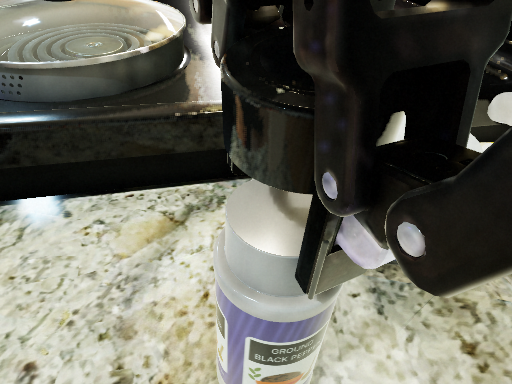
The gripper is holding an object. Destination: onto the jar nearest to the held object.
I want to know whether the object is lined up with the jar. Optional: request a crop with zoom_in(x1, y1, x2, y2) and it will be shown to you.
zoom_in(130, 20, 430, 320)
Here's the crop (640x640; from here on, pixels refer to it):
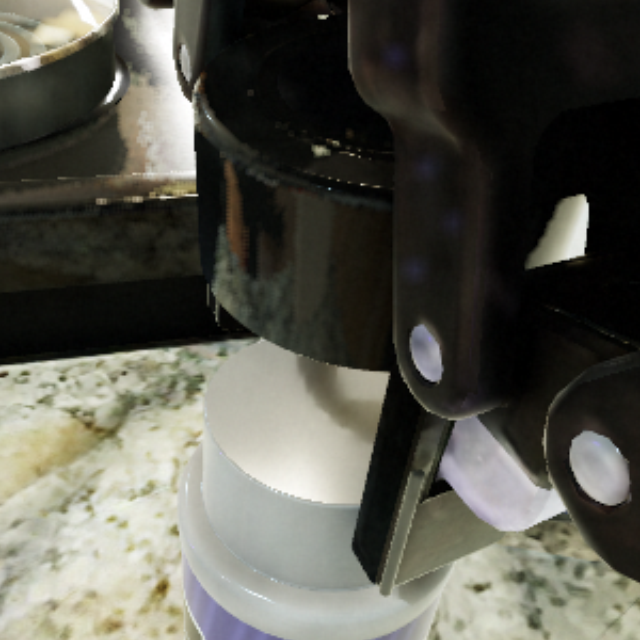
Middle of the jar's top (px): [333, 406]
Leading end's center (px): [375, 248]
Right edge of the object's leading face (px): [556, 270]
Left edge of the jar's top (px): [206, 386]
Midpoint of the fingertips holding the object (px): [339, 421]
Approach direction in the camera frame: [-0.06, 0.78, 0.63]
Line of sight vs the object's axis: 54 deg
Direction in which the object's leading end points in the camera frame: [-0.01, 0.71, 0.71]
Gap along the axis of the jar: 27.1 mm
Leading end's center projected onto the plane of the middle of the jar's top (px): [349, 406]

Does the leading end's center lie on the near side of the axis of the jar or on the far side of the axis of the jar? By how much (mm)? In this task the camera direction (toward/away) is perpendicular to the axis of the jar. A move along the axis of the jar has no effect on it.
Far side, 0.6 mm

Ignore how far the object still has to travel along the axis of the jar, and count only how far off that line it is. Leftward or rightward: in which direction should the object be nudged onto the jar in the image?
Leftward

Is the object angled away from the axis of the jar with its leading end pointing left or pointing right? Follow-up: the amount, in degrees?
Right, 1 deg

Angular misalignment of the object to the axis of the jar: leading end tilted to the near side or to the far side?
Far side

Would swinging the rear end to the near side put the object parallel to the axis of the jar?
No
